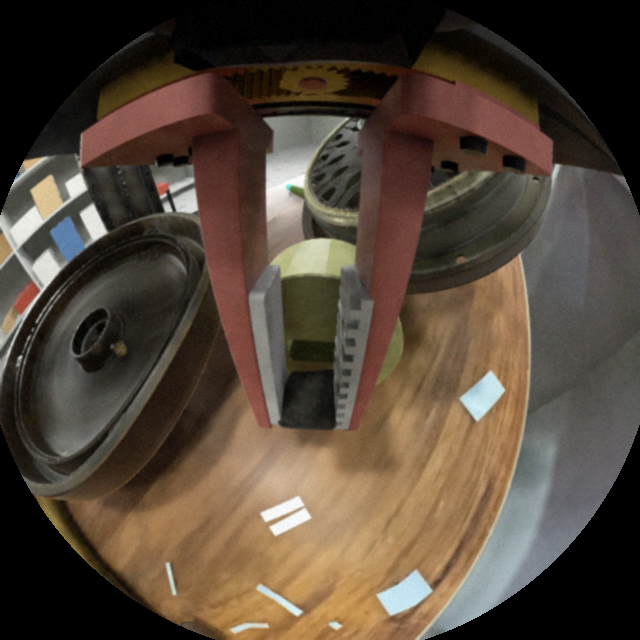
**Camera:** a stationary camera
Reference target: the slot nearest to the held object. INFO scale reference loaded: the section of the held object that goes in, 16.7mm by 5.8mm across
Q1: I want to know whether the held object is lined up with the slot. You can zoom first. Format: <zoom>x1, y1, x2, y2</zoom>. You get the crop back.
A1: <zoom>230, 270, 400, 440</zoom>
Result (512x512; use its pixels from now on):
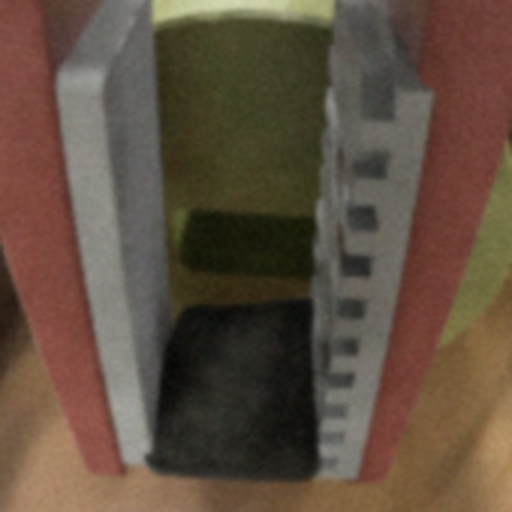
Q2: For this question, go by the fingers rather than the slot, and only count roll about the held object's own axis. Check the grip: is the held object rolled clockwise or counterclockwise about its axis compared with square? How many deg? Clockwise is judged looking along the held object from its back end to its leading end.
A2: counterclockwise, 8.5°
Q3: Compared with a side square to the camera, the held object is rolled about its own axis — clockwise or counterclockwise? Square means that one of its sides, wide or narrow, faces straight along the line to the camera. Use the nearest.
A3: counterclockwise
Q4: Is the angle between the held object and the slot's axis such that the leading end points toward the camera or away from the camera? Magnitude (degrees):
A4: away, 5.5°
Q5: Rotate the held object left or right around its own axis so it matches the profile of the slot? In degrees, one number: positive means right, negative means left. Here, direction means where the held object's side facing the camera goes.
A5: 7.8
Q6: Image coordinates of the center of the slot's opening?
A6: (263, 247)
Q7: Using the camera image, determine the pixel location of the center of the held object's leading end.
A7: (249, 309)
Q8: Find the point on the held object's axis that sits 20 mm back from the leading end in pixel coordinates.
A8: (226, 460)
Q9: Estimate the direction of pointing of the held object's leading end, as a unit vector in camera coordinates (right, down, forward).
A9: [0.08, -0.53, 0.84]
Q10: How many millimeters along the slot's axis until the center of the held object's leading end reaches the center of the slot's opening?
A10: 8.2 mm
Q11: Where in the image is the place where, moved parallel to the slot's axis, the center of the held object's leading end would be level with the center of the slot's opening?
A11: (257, 256)
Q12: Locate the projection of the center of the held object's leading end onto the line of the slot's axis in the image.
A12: (255, 300)
